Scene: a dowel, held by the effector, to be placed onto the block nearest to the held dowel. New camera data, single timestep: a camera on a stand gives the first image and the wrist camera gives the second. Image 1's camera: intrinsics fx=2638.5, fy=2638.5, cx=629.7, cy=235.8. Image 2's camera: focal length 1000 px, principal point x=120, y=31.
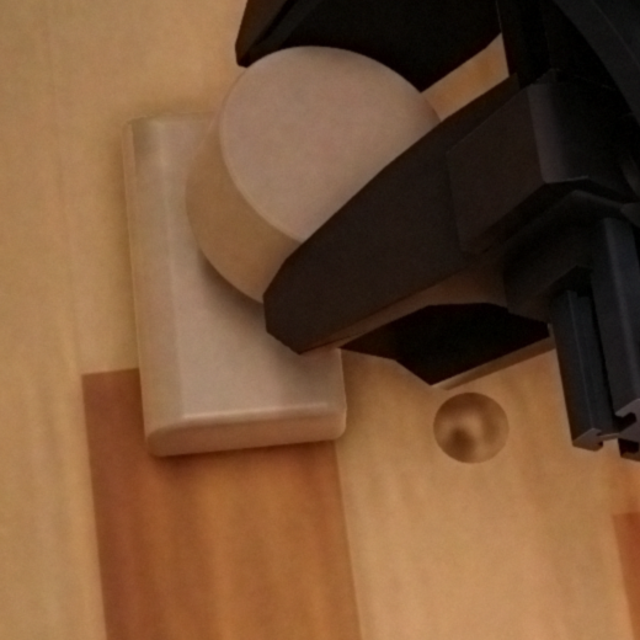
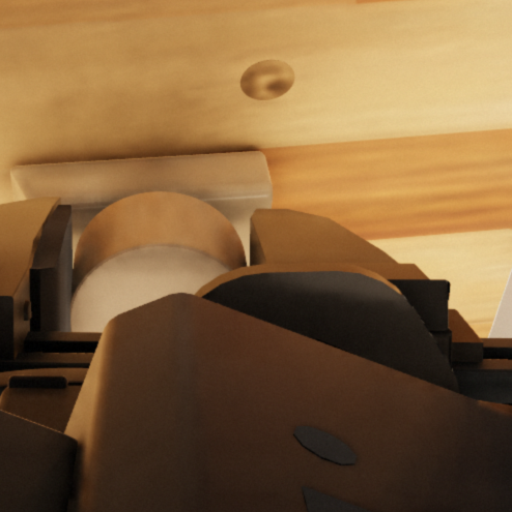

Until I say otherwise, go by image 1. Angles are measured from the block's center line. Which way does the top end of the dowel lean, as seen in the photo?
Right
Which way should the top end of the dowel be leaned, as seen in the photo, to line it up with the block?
Left
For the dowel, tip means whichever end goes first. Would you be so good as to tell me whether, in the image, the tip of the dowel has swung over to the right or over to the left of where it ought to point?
It has swung 17° over to the left.
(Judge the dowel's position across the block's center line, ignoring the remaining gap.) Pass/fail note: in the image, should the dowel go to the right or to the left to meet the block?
To the left
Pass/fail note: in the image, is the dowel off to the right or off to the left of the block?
Off to the right
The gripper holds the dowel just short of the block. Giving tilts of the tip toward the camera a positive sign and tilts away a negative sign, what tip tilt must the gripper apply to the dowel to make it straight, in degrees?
-6°
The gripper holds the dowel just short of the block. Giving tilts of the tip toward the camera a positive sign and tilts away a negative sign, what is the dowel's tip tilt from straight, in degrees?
+6°
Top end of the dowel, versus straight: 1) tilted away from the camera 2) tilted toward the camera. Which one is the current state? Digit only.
1
